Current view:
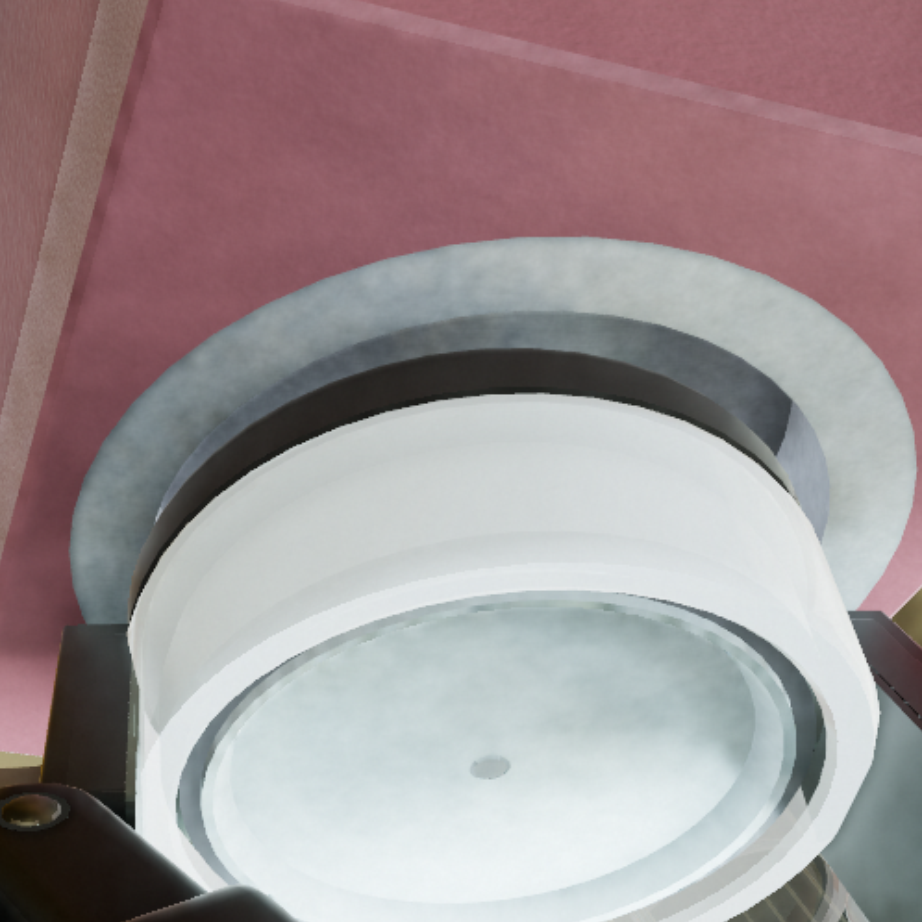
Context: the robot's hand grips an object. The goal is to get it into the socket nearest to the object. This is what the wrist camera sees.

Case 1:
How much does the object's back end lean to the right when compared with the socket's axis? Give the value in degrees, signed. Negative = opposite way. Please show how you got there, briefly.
Leading end at [459, 601]
20 mm back along its center line: [487, 752]
If it were straight, that would be at [482, 760]
The difference has a component of 5.7 px to the right
At about 10.24 px/mm, that's 5.7 / 10.24 = 0.6 mm
Its back end leans asin(0.6 / 20) = 2° that way, so its leading end points to the left
Answer: 2

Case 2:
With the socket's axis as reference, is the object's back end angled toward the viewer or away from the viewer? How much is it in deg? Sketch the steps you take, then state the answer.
Leading end at [459, 601]
20 mm back along its center line: [487, 752]
If it were straight, that would be at [482, 760]
The difference has a component of 7.1 px toward the viewer
At about 5.34 px/mm, that's 7.1 / 5.34 = 1.3 mm
Its back end leans asin(1.3 / 20) = 4° that way, so its leading end points away from the viewer
Answer: 4 degrees toward

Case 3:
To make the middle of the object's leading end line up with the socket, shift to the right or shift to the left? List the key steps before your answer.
Leading end at [459, 601], socket at [483, 563]
Gap along the axis ≈ 5.0 mm
Pushed straight in, it lands at [454, 564]
Its miss has a component of 28.5 px to the left
Scale that way ≈ 9.32 px/mm
Offset = 28.5 / 9.32 = 3.1 mm
Answer: Right

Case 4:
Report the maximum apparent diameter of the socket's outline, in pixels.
685

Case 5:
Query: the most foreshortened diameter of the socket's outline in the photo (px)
424

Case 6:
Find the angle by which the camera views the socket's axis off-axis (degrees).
52

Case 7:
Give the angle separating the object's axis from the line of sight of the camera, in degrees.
49

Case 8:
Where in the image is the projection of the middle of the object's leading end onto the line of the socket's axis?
[488, 599]
